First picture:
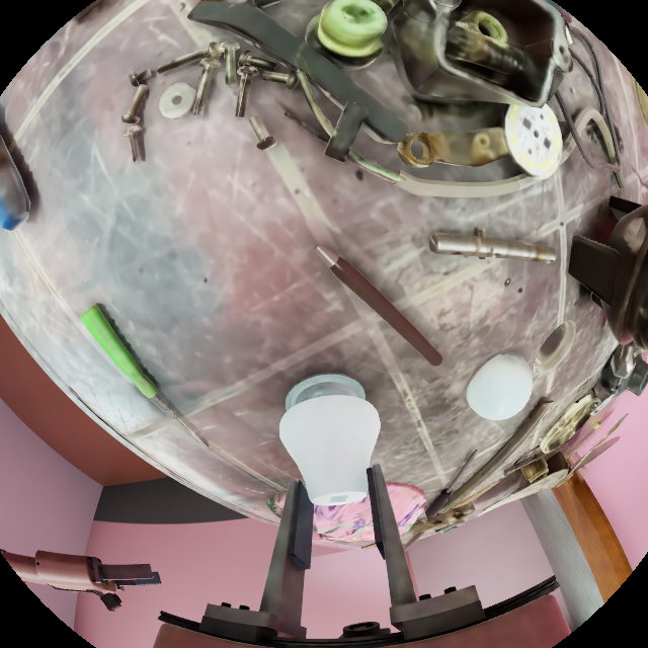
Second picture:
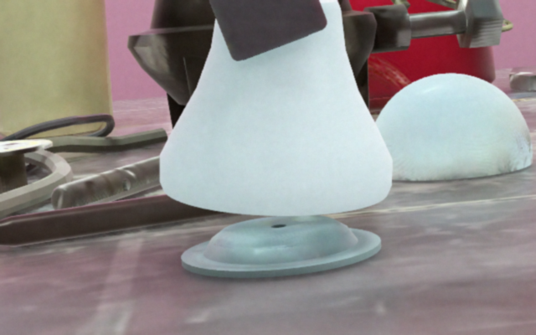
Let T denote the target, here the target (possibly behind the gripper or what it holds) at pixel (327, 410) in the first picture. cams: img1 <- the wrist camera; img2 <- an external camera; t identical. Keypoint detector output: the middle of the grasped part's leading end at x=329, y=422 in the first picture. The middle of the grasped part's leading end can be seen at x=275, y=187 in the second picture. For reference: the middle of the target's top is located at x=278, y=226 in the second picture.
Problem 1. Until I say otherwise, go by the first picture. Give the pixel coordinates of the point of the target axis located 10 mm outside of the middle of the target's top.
x=329, y=423

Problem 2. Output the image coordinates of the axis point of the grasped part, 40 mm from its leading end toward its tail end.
x=337, y=486

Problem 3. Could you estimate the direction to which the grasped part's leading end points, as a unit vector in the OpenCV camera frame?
[-0.10, -0.63, 0.77]

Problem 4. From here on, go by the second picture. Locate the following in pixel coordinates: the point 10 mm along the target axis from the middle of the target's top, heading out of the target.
x=275, y=187

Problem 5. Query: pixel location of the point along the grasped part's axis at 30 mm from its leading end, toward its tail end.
x=277, y=68

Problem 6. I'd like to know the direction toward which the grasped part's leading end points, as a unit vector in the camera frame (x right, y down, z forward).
[-0.02, 0.98, 0.21]

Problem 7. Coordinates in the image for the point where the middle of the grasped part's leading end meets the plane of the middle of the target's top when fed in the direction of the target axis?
x=278, y=226

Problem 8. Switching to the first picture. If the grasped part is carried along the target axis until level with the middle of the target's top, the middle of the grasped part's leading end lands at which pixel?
x=327, y=410

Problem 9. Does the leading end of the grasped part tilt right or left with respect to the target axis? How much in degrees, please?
right, 2.1 deg

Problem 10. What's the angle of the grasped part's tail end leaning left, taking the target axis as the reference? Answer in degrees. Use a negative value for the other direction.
2.1

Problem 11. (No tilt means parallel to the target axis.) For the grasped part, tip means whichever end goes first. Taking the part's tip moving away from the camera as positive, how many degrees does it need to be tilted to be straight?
7.3°

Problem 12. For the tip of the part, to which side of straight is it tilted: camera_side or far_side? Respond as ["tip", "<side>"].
["tip", "camera_side"]
